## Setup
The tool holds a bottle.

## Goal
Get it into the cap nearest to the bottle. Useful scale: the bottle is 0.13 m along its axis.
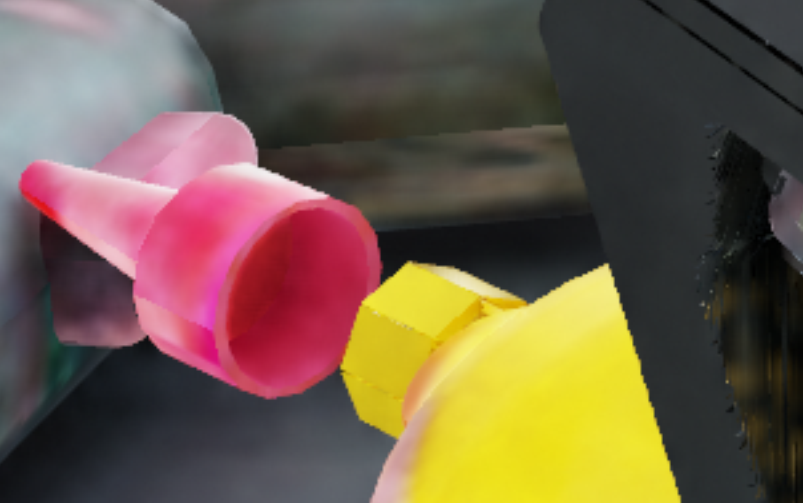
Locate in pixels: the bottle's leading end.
(407, 343)
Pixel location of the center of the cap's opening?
(297, 298)
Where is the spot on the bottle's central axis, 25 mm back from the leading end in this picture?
(613, 444)
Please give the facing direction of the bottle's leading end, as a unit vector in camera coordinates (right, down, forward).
[-0.63, -0.35, 0.69]
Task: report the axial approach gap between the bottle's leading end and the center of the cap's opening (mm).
14.5 mm
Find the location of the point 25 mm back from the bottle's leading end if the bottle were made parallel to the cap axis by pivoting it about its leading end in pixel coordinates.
(611, 442)
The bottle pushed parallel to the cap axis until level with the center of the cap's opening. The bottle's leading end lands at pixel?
(299, 291)
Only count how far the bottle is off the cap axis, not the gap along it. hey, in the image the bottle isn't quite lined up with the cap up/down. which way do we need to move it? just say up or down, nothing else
down
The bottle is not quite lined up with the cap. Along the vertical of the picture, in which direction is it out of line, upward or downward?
Upward
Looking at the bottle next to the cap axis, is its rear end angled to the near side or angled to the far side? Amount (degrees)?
Far side, 1 deg
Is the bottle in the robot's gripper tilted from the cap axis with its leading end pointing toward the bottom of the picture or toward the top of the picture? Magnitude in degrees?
0 deg
